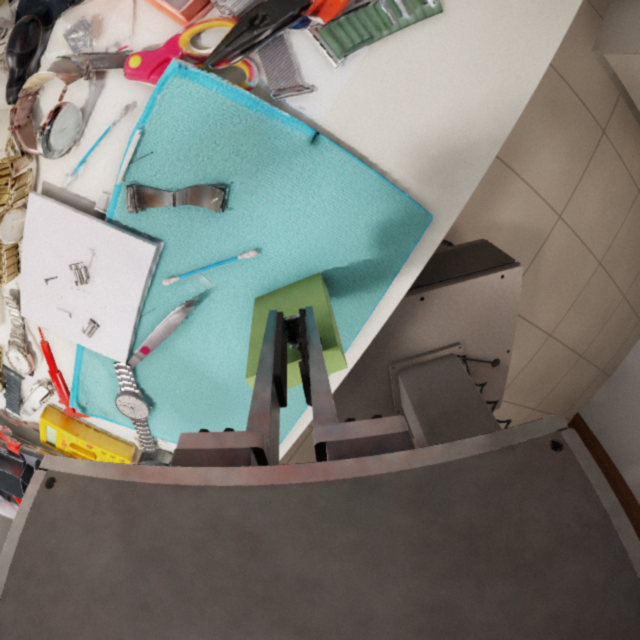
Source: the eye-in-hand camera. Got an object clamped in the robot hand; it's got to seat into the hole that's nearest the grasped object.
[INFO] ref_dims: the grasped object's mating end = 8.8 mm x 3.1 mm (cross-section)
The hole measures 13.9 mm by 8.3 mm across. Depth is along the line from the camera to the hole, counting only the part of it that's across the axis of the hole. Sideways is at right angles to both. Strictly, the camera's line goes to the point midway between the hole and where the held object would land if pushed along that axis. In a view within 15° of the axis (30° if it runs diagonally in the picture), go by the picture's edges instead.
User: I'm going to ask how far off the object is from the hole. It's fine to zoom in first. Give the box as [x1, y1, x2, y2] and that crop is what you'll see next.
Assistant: [250, 290, 350, 390]
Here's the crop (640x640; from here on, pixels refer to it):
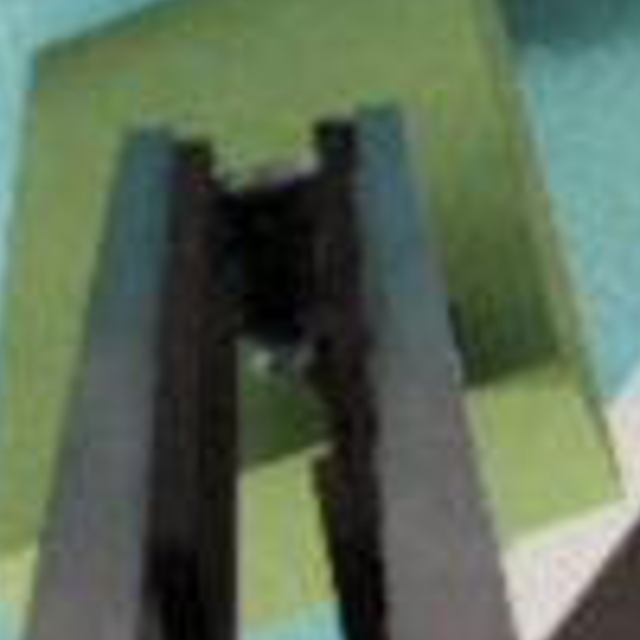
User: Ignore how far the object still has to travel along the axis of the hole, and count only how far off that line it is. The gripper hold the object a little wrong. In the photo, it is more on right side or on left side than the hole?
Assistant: Left side
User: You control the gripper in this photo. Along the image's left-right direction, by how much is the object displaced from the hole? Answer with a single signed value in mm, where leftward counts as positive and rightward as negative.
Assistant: +5.5 mm
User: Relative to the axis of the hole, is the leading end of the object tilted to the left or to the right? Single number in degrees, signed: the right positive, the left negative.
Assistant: -10
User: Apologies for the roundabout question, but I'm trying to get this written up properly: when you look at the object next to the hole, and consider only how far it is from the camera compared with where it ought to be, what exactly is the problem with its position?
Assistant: It's too far from the camera
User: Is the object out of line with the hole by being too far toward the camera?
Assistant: No
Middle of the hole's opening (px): (379, 361)
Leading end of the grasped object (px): (301, 359)
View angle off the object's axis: 53 degrees
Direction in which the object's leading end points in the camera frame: [0.19, 0.81, 0.56]
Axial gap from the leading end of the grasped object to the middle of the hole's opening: 1.5 mm
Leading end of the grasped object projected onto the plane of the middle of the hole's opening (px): (308, 372)
